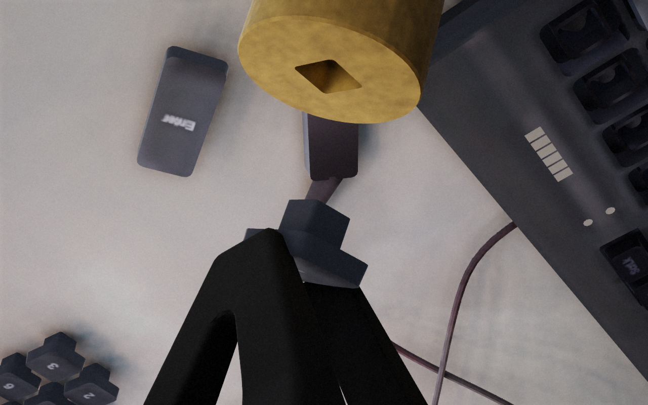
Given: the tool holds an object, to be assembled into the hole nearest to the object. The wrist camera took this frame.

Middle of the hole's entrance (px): [328, 77]
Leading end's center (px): [319, 209]
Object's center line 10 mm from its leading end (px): [300, 262]
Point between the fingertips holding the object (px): [284, 263]
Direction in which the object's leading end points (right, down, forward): [0.32, -0.91, 0.27]
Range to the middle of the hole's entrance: 13.3 cm
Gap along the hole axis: 24.0 mm
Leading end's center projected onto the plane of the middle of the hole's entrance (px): [351, 92]
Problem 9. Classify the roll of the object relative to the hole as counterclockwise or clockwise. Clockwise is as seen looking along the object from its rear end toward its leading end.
Counterclockwise
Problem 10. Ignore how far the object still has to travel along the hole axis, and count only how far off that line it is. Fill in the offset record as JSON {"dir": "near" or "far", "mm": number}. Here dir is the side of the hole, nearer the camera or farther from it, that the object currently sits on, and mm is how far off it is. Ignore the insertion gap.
{"dir": "far", "mm": 3.2}
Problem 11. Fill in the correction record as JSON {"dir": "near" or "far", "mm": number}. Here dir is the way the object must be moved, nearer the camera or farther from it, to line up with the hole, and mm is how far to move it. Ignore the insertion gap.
{"dir": "near", "mm": 3.2}
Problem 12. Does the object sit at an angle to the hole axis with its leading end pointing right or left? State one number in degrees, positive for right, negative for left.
4
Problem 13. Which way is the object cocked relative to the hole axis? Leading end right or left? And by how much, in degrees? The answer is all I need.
Right, 4°
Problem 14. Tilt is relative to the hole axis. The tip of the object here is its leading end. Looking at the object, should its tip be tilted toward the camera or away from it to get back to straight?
away
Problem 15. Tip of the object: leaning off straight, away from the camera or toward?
Toward
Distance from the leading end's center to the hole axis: 5.9 mm
